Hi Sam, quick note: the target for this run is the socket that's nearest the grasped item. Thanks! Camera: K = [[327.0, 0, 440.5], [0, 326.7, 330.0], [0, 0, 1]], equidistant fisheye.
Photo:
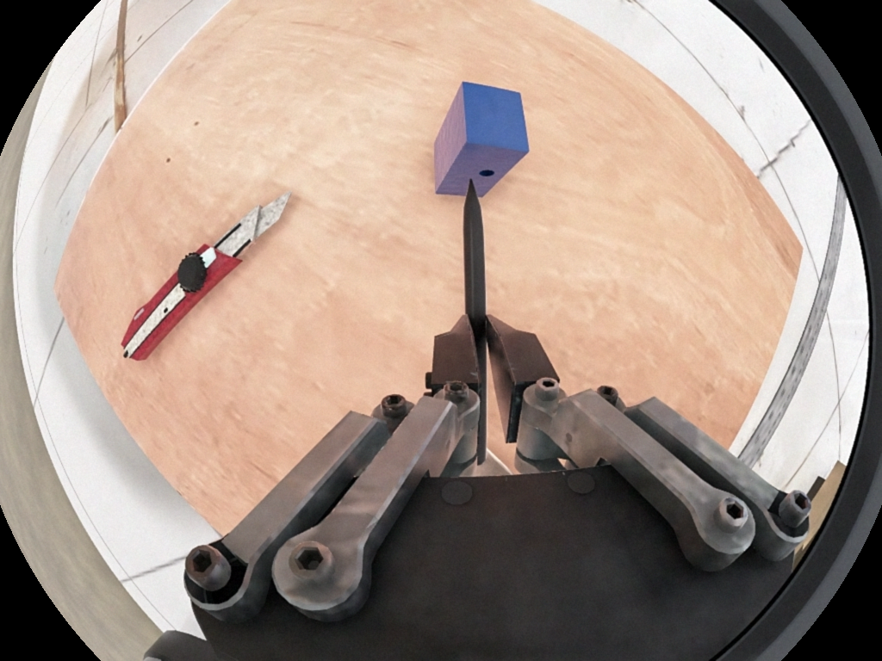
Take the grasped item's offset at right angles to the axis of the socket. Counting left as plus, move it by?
-7.4 mm
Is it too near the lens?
Yes
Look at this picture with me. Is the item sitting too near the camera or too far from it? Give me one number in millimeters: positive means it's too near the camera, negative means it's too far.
+10.3 mm
